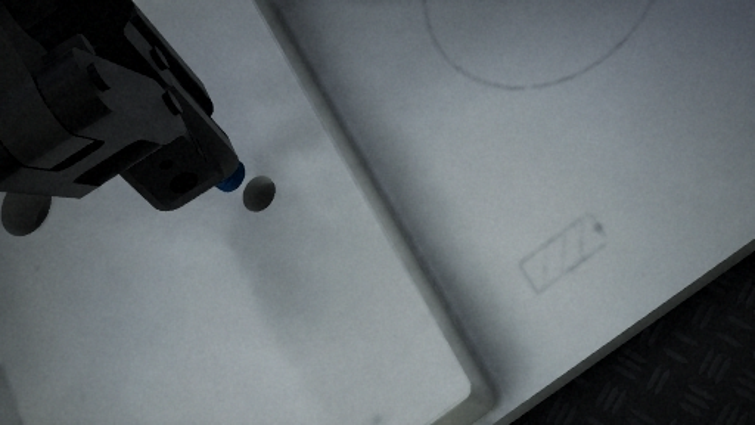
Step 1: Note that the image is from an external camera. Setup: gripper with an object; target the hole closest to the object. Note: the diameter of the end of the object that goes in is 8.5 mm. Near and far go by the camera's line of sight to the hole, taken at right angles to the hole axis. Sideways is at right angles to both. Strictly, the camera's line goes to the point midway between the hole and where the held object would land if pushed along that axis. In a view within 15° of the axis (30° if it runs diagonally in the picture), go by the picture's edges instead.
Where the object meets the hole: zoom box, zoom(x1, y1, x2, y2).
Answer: zoom(170, 130, 320, 280)
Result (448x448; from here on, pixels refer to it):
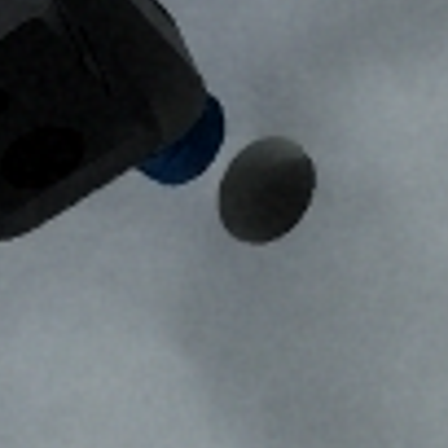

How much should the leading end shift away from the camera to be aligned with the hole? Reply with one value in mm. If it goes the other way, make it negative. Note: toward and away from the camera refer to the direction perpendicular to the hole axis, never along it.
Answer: -4.2

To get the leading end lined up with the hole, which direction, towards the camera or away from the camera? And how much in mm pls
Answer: Towards, 4.2 mm

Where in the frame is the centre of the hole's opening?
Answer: (265, 189)

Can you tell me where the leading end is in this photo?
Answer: (184, 139)

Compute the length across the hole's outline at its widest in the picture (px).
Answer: 111 px

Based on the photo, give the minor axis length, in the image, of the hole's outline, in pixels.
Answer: 87 px

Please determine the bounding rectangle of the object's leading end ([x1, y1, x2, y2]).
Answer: [141, 91, 228, 187]

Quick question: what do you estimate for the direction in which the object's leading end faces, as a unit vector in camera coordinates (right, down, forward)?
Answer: [0.46, 0.38, 0.80]

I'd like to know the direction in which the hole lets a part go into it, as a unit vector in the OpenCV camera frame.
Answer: [0.47, 0.31, 0.83]

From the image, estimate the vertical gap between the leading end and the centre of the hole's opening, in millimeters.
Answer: 6.9 mm

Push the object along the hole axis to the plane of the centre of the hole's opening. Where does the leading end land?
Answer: (231, 167)

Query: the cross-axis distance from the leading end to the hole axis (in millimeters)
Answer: 4.2 mm
